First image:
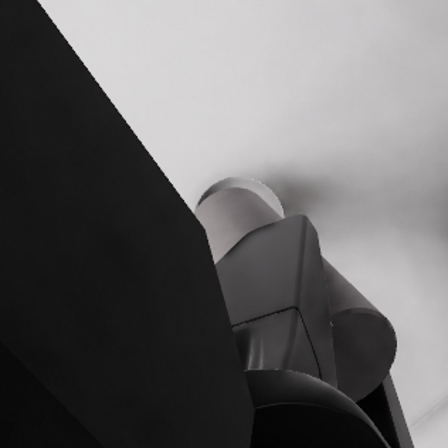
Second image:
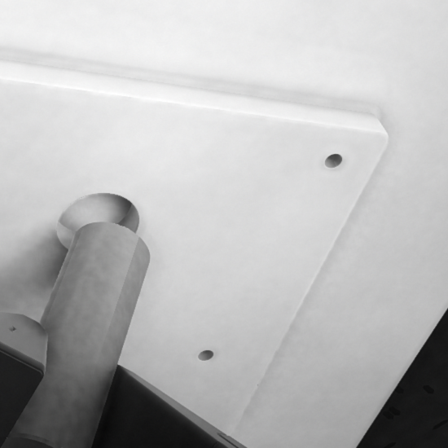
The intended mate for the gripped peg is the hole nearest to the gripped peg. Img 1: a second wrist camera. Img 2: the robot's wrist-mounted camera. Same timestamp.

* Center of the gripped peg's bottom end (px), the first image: (229, 227)
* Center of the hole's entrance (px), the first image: (239, 221)
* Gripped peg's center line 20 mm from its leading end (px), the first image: (270, 273)
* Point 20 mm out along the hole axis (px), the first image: (233, 250)
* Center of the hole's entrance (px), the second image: (98, 225)
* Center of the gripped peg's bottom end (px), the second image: (112, 248)
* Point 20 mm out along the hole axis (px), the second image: (114, 295)
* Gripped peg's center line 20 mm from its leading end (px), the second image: (84, 326)
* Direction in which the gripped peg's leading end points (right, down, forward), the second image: [0.25, -0.64, 0.73]
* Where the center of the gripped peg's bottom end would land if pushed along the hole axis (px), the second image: (106, 224)
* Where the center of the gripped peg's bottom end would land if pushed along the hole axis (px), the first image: (231, 217)
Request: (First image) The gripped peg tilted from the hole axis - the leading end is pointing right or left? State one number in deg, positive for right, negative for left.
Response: -23
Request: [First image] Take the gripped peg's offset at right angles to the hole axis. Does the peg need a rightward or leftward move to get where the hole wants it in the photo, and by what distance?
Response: Rightward, 1.5 mm
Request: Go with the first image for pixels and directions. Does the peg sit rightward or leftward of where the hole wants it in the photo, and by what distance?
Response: Leftward, 1.5 mm
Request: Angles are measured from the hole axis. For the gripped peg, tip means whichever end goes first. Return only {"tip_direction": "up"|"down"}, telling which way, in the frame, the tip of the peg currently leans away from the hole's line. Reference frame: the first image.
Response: {"tip_direction": "up"}
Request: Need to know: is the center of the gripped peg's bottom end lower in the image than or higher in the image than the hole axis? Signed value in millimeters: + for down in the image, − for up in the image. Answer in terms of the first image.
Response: -0.7
